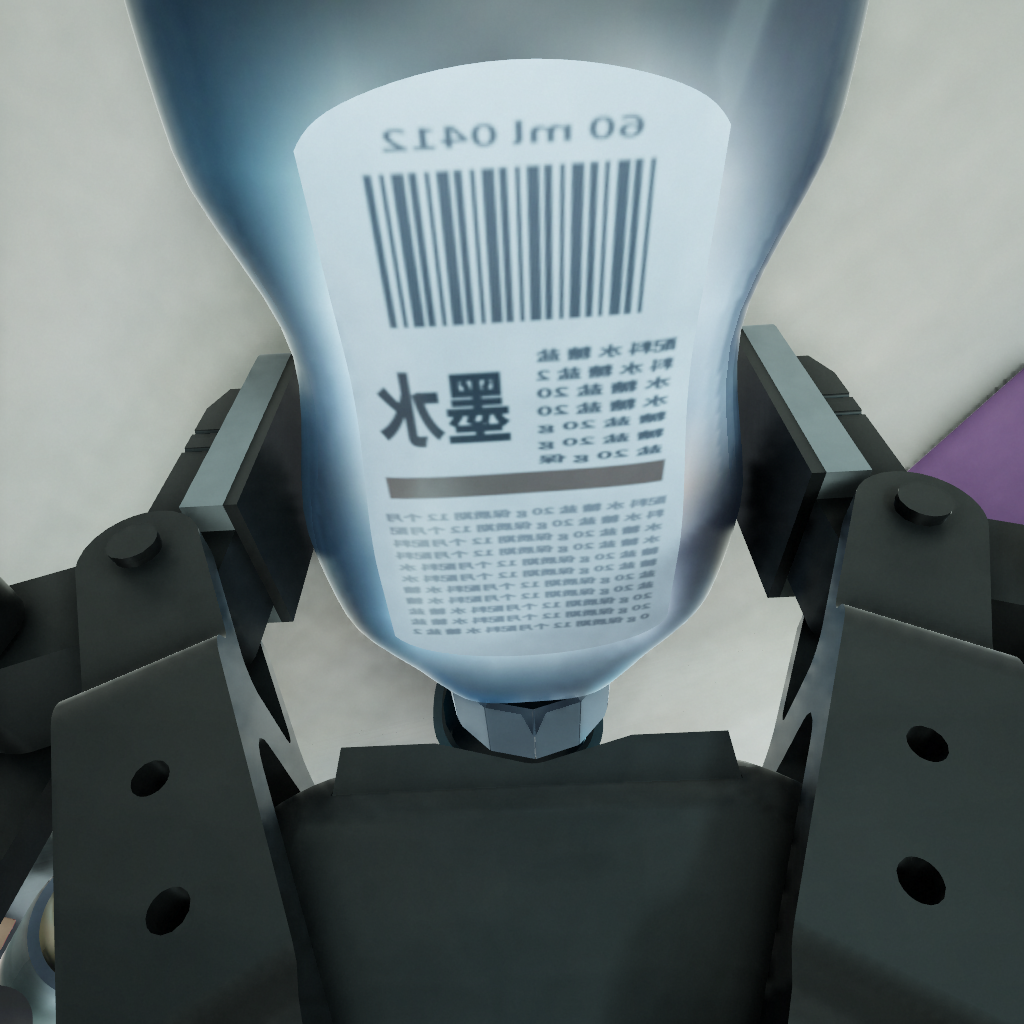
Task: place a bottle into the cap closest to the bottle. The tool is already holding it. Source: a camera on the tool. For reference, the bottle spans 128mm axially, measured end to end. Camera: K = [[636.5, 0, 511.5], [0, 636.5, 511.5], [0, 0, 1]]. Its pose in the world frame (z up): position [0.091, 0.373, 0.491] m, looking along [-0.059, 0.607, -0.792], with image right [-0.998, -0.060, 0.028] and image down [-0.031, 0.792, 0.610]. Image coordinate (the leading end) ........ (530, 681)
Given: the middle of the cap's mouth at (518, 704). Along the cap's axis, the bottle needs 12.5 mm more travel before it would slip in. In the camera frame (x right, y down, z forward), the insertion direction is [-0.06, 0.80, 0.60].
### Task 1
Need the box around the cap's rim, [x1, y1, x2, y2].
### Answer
[443, 648, 591, 772]
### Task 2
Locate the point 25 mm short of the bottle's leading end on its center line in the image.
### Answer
(526, 608)
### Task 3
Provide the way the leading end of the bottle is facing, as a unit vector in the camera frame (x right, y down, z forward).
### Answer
[0.04, 0.74, 0.67]
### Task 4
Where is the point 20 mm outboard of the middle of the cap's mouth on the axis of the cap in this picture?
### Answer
(524, 647)
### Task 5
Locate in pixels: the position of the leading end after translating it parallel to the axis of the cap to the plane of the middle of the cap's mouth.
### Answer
(525, 716)
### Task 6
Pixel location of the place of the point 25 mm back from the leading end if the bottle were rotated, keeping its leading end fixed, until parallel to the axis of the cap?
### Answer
(539, 599)
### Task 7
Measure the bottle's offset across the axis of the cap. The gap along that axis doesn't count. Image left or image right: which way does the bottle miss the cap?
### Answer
Image right
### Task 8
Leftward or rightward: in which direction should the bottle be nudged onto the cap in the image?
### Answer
Leftward
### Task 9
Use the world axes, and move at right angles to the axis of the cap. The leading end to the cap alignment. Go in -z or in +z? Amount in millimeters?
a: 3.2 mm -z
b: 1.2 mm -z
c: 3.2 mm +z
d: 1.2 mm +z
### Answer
a
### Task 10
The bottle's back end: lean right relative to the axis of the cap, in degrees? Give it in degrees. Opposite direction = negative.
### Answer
-5.3
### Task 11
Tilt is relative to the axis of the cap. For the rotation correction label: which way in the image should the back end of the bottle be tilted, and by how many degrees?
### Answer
Right, 5.3°
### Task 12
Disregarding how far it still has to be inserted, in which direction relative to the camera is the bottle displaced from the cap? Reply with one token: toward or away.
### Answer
toward
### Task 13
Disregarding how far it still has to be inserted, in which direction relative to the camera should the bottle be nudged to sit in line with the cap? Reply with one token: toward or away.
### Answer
away
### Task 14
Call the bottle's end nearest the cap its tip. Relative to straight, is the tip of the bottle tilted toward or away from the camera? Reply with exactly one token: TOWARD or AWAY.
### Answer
AWAY
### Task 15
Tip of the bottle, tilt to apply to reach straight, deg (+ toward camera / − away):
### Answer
5.8°
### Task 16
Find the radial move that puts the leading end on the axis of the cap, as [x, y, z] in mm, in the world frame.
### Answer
[1.6, 0.0, -3.2]
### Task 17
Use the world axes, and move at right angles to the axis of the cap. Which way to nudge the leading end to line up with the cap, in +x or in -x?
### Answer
+x
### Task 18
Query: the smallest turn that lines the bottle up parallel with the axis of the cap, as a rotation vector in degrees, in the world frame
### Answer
[5, 0, -6]
